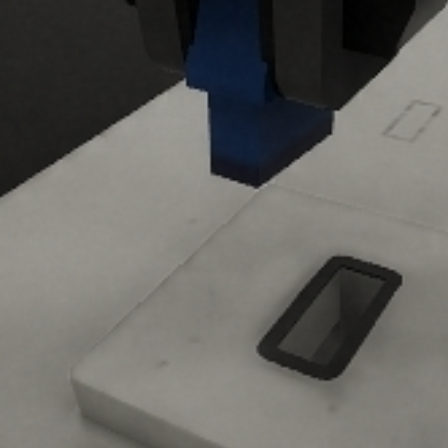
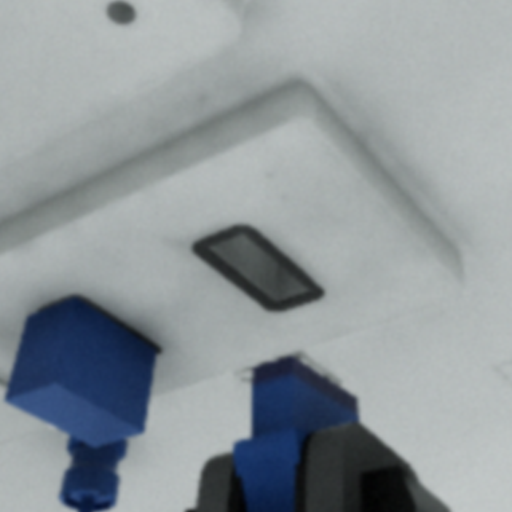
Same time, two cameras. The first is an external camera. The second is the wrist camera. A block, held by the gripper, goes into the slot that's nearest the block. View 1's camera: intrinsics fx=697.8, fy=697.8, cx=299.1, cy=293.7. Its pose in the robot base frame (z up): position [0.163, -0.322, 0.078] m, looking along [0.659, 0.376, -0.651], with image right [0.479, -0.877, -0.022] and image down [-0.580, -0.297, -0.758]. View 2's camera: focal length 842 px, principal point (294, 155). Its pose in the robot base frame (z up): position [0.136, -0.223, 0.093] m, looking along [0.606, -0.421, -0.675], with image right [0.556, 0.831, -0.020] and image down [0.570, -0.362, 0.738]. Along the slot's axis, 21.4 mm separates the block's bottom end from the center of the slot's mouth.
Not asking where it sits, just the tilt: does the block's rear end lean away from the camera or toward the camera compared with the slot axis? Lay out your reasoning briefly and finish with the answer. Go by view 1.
If it were straight, the block would be seen about 61° from end-on
It's seen about 65° from end-on
Its rear end leans 65 - 61 = 4° away from the camera, so its leading end points toward the camera
Final answer: Away
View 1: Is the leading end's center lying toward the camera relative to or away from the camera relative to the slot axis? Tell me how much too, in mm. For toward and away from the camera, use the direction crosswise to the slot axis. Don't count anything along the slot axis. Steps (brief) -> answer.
View 1: leading end at (275, 152), slot at (333, 311)
View 2: leading end at (307, 383), slot at (260, 271)
Let g be the gap along the axis, d the offset away from view 1's camera, and s the offset to the right in view 1
s ≈ -7.0 mm
In view 1 it looks 19.0 mm out along the axis: 0.74 g + 0.67 d + 0.03 s = 19.0
In view 2 it looks 7.4 mm across the axis (right is positive): 0.92 d - 0.4 s = 7.4
Solving: g = 21.4 mm, d = 5.0 mm
Final answer: 5.0 mm away
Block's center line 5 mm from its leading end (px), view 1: (276, 112)
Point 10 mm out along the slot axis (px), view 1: (334, 252)
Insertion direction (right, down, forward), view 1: [0.02, 0.76, 0.65]
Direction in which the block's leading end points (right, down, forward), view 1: [-0.04, 0.80, 0.60]
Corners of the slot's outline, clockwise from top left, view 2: (204, 248), (243, 232), (312, 292), (275, 305)
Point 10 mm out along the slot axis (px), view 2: (257, 325)
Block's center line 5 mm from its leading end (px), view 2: (307, 418)
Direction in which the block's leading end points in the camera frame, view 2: [-0.01, -0.79, 0.61]
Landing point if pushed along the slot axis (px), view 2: (308, 257)
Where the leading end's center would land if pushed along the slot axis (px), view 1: (282, 288)
